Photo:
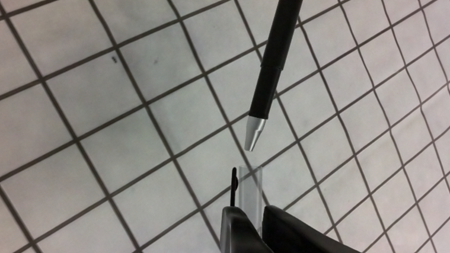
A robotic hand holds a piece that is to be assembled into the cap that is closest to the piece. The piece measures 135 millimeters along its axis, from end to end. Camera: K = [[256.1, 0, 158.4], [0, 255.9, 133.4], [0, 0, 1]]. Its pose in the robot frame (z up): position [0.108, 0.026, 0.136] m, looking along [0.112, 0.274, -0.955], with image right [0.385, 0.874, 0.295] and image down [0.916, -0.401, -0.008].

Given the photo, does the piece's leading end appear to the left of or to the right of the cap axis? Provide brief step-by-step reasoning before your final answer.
Leading end at [248, 150], cap at [250, 166]
Gap along the axis ≈ 6.8 mm
Pushed straight in, it lands at [247, 165]
Its miss has a component of 2.5 px to the left
Scale that way ≈ 2.41 px/mm
Offset = 2.5 / 2.41 = 1.0 mm
Answer: left
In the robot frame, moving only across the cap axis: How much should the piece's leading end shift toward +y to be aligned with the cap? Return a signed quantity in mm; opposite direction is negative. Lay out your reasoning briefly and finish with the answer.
Move to the right ≈ 1.0 mm, along [0.33, 0.73, 0.60]
Move away from the viewer ≈ -2.5 mm, along [0.24, 0.55, -0.80]
y: 1.0 × 0.73 + -2.5 × 0.55 = -0.6 mm
Answer: -0.6
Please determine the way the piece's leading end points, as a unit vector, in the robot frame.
[0.82, -0.54, -0.21]
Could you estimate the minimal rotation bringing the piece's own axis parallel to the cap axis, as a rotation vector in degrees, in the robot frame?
[-5, -11, 9]
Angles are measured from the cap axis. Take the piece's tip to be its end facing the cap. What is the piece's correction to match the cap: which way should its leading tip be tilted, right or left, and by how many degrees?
Right, 14 degrees
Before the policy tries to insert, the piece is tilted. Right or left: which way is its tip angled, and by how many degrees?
Left, 14 degrees
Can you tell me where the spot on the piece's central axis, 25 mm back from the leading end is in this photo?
[263, 95]
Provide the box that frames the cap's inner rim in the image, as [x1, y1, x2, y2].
[239, 165, 261, 168]
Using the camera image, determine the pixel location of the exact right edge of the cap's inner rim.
[261, 167]
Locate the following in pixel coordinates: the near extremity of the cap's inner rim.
[250, 167]
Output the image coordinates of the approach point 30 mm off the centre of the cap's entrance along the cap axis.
[251, 98]
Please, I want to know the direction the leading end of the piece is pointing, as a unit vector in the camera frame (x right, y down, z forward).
[-0.22, 0.96, 0.15]
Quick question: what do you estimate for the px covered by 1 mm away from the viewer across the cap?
0.3
